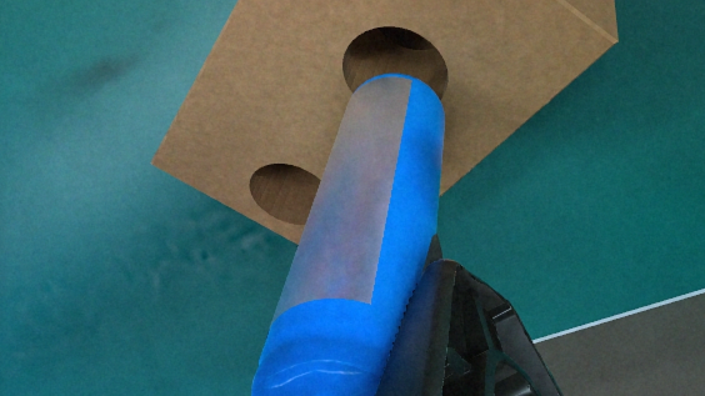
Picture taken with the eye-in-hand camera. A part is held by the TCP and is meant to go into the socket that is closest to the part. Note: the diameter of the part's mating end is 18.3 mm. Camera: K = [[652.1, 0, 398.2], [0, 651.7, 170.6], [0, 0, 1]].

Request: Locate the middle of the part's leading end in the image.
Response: (396, 115)
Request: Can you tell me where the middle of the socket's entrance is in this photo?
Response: (394, 73)
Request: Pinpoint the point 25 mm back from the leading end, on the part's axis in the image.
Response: (379, 194)
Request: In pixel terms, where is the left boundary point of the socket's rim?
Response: (343, 57)
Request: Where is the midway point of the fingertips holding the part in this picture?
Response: (398, 333)
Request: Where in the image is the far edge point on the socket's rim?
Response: (382, 113)
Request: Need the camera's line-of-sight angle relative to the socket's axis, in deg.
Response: 37
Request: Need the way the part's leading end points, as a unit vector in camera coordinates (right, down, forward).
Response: [0.10, -0.55, 0.83]
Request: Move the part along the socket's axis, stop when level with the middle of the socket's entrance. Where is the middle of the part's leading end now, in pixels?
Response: (401, 100)
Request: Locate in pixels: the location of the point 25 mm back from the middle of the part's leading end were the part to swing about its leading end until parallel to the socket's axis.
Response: (366, 213)
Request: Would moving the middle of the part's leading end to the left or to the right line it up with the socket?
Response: Left
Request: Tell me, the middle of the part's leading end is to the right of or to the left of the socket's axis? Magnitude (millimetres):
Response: 2.6 mm right
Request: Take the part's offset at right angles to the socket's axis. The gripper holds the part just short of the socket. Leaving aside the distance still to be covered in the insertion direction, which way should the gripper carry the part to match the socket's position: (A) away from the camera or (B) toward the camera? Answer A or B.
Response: B
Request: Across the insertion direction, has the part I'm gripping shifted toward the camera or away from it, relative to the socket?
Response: It has shifted away from the camera.
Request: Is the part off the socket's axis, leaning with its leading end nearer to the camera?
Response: No
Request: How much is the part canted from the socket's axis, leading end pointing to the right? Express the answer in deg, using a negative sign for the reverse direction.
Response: -2
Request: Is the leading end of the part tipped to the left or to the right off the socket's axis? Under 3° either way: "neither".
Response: neither
